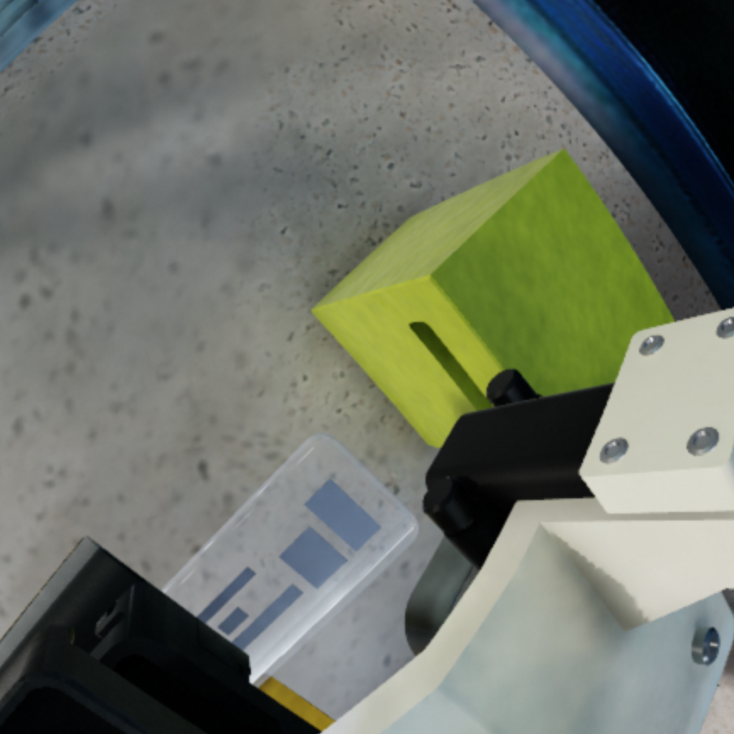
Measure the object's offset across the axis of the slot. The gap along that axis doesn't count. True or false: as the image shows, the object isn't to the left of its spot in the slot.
False

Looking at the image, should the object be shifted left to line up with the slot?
No

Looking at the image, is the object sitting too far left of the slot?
Yes

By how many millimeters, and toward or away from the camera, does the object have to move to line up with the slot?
5.9 mm toward the camera.

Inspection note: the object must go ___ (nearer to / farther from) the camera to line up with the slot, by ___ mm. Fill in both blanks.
Nearer to, 5.9 mm

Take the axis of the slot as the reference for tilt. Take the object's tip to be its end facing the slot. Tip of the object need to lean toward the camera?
No

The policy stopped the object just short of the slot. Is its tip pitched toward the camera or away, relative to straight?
Its tip is pitched toward the camera.
